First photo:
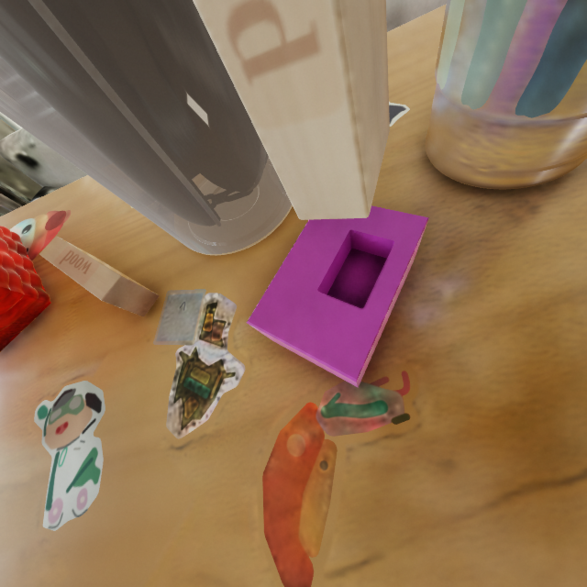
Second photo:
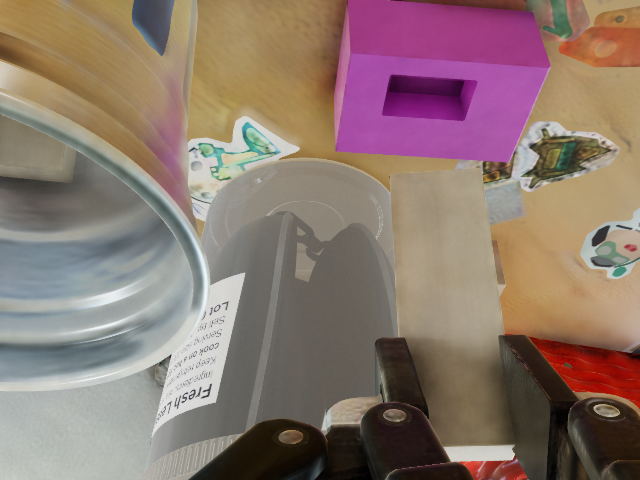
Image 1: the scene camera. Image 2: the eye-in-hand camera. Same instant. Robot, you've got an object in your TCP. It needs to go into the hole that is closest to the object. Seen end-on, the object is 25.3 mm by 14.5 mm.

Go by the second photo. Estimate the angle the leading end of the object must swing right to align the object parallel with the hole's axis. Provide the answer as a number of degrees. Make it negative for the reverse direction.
-2

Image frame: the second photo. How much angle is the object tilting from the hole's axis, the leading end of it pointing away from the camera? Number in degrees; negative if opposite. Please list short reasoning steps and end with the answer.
If it were straight, the object would be seen about 48° from end-on
It's seen about 55° from end-on
Its back end leans 55 - 48 = 7° away from the camera, so its leading end points toward the camera
Answer: -7

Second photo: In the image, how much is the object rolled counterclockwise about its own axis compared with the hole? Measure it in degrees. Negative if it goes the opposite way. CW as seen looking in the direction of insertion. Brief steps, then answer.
Across its leading end, its midline runs from (390,187) to (479,182)
Matched to the hole, that would run from (390,182) to (477,187)
So it's rolled about 12° counterclockwise
Answer: 12

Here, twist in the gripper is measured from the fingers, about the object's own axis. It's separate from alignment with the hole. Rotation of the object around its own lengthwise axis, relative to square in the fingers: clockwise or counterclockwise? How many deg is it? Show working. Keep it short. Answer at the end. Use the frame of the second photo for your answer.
Across its leading end, its midline runs from (390,187) to (479,182)
Square in the fingers, that would run from (390,184) to (478,185)
So it's rolled about 7° counterclockwise
Answer: counterclockwise, 7°

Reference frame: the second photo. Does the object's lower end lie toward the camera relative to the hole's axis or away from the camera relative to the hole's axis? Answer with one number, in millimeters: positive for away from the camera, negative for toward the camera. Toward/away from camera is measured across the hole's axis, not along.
1.5

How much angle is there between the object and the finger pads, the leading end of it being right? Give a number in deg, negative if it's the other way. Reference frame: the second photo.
1
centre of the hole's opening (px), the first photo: (356,265)
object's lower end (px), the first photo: (345,175)
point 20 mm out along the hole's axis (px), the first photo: (354,228)
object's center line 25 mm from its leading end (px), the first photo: (310,11)
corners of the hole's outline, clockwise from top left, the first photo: (350,229), (395,241), (363,309), (316,290)
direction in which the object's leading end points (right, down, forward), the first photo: [0.36, 0.45, 0.82]
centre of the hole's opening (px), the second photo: (428,98)
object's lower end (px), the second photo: (434,185)
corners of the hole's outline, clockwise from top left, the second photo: (390,74), (478,80), (464,121), (381,115)
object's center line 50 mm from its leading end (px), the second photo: (450,349)
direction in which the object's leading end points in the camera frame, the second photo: [0.01, -0.86, 0.52]
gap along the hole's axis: 35.3 mm
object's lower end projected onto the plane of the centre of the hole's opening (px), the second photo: (422,103)
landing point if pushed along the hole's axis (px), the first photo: (352,260)
